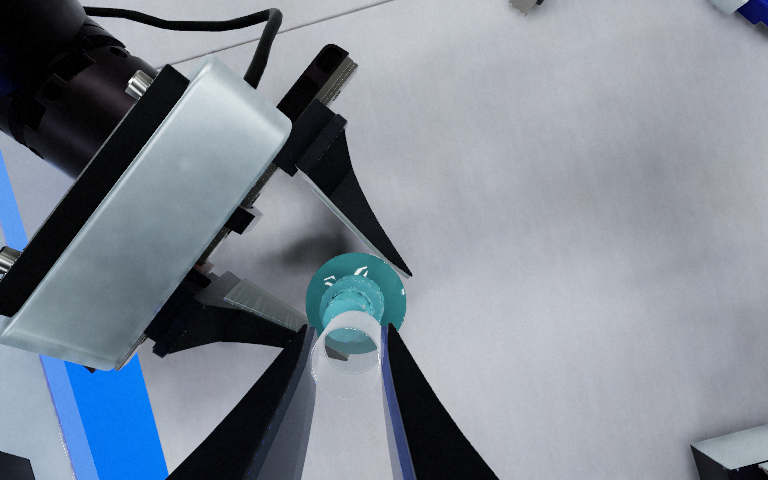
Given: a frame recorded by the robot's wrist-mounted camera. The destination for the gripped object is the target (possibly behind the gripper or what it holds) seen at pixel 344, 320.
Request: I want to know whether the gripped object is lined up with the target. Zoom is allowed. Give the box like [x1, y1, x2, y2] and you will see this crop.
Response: [280, 240, 430, 390]
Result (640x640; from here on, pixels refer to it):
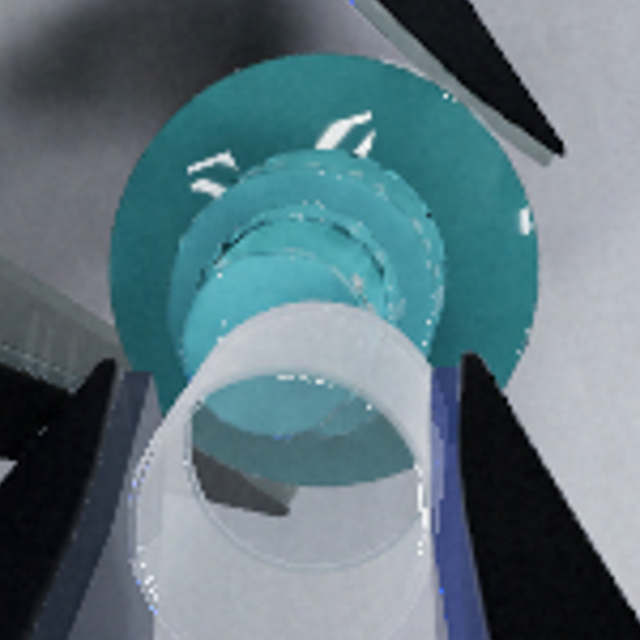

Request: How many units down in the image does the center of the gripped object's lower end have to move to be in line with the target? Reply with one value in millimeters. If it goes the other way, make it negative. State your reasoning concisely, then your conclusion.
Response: Leading end at (315, 436), target at (274, 344)
Gap along the axis ≈ 1.8 mm
Pushed straight on, it lands at (317, 430)
Its miss has a component of 85.5 px down in the image
Scale that way ≈ 12.92 px/mm
Offset = 85.5 / 12.92 = 6.6 mm
Answer: -6.6

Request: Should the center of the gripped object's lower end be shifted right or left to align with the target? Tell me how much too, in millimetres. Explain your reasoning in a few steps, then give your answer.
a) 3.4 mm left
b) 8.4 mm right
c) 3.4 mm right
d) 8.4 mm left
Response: Leading end at (315, 436), target at (274, 344)
Gap along the axis ≈ 1.8 mm
Pushed straight on, it lands at (317, 430)
Its miss has a component of 44.0 px right
Scale that way ≈ 12.81 px/mm
Offset = 44.0 / 12.81 = 3.4 mm
Answer: a

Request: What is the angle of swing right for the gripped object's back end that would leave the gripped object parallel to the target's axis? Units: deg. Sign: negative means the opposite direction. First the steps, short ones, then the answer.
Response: Leading end at (315, 436)
20 mm back along its center line: (289, 504)
If it were straight, that would be at (286, 508)
The difference has a component of 3.0 px right
At about 15.48 px/mm, that's 3.0 / 15.48 = 0.2 mm
Its back end leans asin(0.2 / 20) = 1° that way, so its leading end points left
Answer: -1
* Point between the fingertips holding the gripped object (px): (299, 415)
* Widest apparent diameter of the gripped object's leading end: 271 px
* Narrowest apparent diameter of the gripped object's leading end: 265 px
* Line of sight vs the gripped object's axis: 13°
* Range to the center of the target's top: 13.1 cm
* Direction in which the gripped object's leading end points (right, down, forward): [0.01, 0.05, 1.00]
